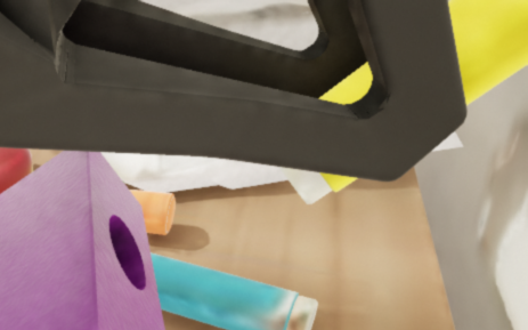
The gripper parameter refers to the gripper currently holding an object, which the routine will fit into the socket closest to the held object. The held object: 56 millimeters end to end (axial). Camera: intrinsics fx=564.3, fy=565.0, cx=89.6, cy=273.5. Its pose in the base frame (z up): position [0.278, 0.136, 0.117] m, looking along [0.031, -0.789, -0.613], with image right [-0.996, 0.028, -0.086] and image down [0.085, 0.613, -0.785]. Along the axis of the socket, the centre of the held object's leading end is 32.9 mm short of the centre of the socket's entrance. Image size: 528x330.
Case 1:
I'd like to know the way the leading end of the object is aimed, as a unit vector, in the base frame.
[0.78, -0.01, -0.62]
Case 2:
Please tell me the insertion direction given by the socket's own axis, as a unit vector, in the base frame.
[0.86, 0.00, -0.51]
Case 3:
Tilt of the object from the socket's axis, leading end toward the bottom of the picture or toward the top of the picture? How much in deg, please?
6 deg down
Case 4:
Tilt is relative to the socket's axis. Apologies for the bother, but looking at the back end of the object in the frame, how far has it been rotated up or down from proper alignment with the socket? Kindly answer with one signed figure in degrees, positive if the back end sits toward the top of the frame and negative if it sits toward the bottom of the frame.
+6°
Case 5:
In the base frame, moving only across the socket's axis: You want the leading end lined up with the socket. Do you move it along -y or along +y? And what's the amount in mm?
0.1 mm -y
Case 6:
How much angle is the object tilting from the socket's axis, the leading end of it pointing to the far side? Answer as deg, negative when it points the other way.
5
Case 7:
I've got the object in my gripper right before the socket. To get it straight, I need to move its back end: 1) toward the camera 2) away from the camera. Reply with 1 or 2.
2
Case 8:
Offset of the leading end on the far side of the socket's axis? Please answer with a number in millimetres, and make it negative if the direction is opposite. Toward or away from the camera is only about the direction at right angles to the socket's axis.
1.6
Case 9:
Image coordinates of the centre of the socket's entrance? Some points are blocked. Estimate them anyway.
(127, 250)
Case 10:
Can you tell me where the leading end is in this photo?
(283, 175)
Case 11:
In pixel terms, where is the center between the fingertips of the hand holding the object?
(397, 120)
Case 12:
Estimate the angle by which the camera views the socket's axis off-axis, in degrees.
75
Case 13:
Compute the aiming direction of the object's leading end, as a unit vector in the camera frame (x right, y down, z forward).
[-0.73, 0.55, 0.41]
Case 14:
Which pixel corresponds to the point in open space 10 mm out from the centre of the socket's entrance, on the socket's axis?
(169, 225)
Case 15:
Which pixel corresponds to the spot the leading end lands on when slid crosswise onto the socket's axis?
(276, 163)
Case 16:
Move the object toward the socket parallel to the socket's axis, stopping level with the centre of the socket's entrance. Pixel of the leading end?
(135, 260)
